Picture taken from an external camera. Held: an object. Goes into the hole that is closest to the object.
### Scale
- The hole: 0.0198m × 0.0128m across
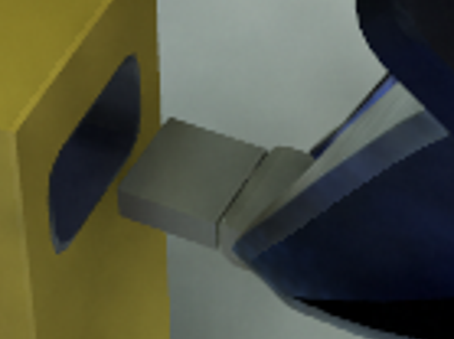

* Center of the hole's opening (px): (96, 153)
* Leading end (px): (143, 165)
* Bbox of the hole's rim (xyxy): [49, 49, 138, 257]
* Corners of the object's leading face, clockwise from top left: (168, 114), (171, 143), (117, 217), (114, 188)
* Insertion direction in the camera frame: [-0.87, -0.28, 0.41]
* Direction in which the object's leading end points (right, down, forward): [-0.83, -0.32, 0.46]
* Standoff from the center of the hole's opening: 2.5 mm
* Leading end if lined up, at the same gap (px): (118, 159)
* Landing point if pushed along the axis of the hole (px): (121, 159)
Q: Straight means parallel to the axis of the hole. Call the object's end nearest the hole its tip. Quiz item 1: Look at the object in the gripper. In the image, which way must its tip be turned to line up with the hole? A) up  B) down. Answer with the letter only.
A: B
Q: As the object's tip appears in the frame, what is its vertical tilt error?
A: Tip tilted up
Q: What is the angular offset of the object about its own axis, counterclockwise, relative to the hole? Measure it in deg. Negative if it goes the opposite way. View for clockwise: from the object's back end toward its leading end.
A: 3.7
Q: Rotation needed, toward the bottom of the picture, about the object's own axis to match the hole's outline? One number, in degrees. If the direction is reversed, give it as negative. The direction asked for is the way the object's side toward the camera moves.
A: -3.7
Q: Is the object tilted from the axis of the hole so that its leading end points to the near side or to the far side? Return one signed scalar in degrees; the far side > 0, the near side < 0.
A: 3.1
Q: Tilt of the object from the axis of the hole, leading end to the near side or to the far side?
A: Far side
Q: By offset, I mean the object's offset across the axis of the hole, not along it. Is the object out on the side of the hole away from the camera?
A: Yes
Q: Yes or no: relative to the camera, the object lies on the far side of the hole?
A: Yes
